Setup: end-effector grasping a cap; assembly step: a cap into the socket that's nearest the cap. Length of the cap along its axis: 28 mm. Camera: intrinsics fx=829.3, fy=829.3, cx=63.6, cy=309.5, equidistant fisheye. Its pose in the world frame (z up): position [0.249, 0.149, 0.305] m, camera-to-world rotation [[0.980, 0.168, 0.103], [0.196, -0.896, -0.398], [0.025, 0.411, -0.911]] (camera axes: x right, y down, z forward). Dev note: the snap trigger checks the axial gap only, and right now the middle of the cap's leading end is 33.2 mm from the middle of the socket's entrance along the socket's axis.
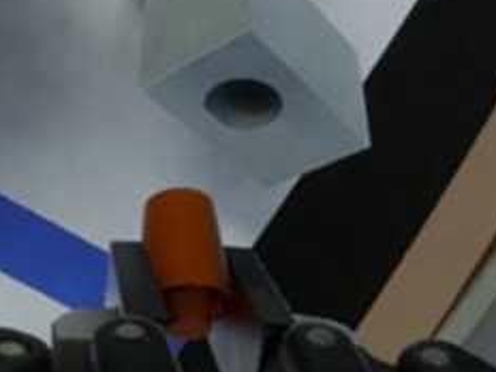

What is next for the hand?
Swing the cap's rear end 6° to the left, pivoting on its leading end. Move the cap 14 mm to the right and 5 mm further from the camera. Then slide it straight in.

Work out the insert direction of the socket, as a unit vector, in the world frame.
[0.00, 0.65, -0.76]

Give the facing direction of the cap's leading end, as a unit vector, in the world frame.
[-0.11, 0.62, -0.77]

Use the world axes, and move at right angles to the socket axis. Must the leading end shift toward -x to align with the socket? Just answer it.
no

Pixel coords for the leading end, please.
(178, 207)

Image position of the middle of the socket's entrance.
(243, 105)

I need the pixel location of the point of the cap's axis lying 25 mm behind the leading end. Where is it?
(187, 315)

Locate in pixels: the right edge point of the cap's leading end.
(214, 204)

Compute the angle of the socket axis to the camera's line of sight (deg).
49°

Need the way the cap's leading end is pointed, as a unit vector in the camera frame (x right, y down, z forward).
[0.00, -0.89, 0.45]

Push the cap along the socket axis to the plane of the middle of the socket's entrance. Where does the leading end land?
(182, 88)

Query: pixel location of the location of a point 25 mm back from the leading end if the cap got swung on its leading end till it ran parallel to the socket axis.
(172, 315)
